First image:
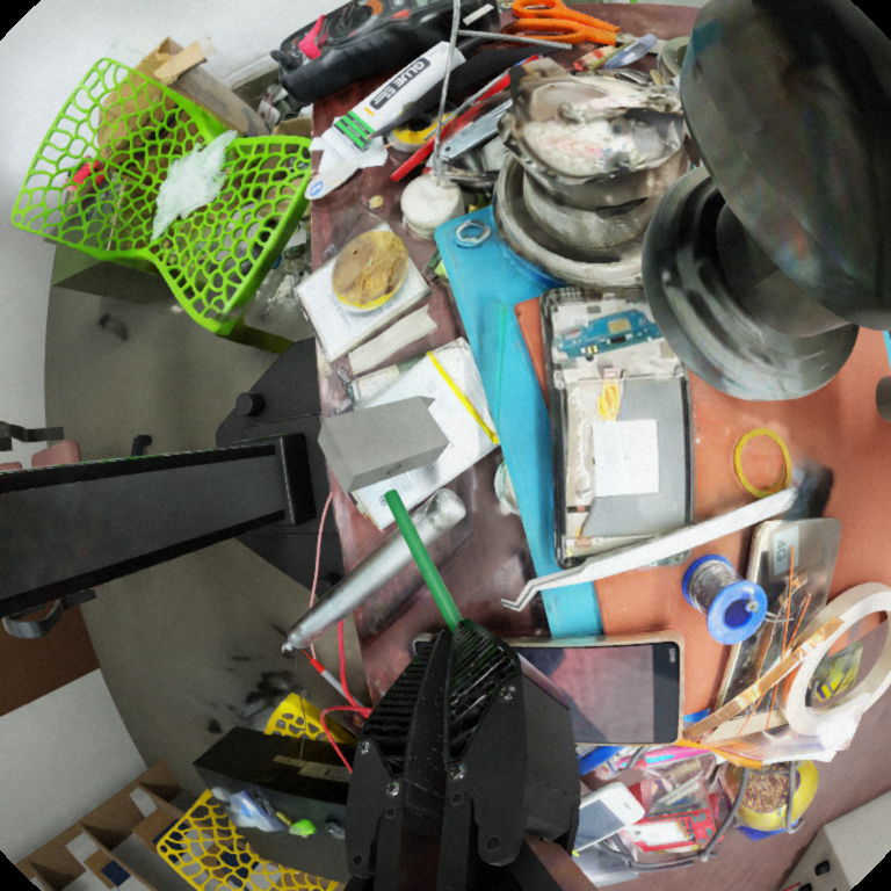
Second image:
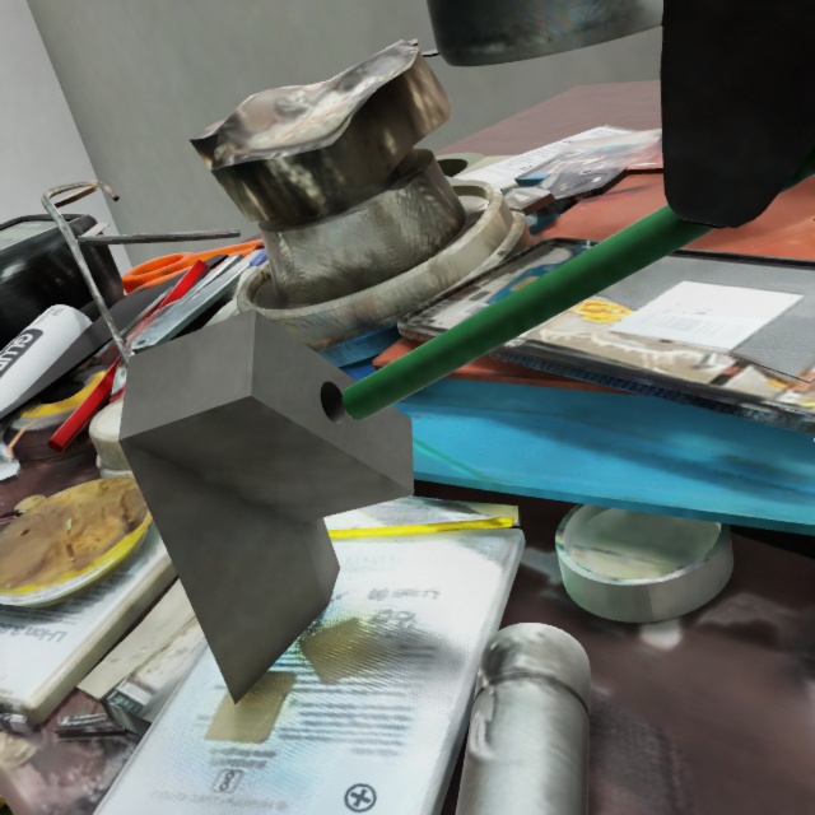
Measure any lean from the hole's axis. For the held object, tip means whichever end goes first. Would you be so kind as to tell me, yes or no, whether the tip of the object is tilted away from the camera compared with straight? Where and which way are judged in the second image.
Yes
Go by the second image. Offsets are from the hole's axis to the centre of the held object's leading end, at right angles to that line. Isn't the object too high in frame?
No
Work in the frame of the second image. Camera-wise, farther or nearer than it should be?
Nearer
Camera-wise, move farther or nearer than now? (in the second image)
Farther
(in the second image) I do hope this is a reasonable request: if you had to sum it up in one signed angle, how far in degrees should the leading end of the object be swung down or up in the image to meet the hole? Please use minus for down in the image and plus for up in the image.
+10°
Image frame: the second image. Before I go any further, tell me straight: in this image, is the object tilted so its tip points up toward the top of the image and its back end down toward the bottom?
No
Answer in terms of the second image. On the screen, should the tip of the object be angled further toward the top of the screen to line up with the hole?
Yes
